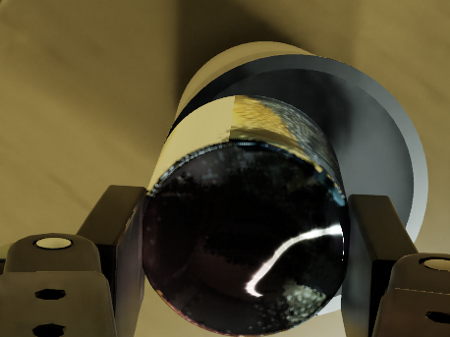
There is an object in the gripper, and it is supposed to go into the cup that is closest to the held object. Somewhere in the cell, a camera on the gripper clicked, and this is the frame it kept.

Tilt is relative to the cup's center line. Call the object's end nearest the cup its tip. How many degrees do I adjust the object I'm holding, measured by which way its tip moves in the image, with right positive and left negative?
-4°
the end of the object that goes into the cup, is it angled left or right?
right
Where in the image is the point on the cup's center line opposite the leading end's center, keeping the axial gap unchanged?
[295, 199]
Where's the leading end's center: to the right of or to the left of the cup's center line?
Left
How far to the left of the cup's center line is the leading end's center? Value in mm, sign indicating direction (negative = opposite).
9.9
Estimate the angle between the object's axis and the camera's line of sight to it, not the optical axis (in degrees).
21
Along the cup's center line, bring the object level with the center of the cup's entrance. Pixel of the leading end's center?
[245, 173]
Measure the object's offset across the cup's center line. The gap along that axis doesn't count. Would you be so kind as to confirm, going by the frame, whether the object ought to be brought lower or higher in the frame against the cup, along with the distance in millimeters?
Lower, 3.4 mm
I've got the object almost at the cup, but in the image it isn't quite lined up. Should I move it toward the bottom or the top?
bottom
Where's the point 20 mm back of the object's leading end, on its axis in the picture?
[245, 222]
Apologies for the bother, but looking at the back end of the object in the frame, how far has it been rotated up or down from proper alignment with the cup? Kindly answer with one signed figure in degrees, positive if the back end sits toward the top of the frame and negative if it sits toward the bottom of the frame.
-9°
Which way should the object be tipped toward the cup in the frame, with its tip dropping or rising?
dropping
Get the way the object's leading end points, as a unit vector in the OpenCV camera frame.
[0.11, -0.32, 0.94]
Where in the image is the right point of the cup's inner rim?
[413, 190]
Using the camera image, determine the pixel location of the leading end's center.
[247, 182]
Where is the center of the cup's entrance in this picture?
[291, 189]
